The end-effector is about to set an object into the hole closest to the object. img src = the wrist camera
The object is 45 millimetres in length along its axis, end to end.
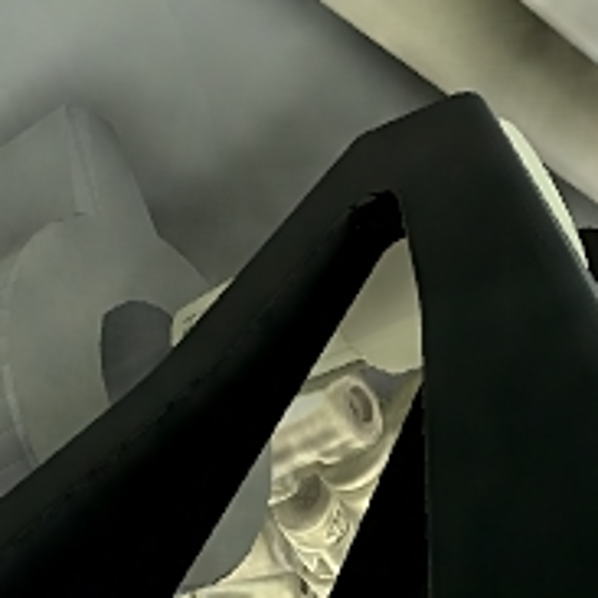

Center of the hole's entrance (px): (161, 383)
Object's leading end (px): (204, 364)
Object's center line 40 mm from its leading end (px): (504, 219)
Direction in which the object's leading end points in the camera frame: [-0.80, 0.44, 0.41]
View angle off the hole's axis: 55°

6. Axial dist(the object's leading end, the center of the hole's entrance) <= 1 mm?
No
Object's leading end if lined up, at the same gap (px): (202, 364)
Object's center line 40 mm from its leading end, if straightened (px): (508, 218)
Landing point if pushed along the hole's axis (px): (163, 383)

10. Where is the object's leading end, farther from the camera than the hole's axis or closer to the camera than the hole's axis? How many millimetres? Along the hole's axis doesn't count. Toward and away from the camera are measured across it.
Farther, 0.4 mm

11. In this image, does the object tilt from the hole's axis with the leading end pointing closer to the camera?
No

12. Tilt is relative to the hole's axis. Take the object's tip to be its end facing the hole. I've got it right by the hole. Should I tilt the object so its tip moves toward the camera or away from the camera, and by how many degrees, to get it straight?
Tip toward the camera, 3°
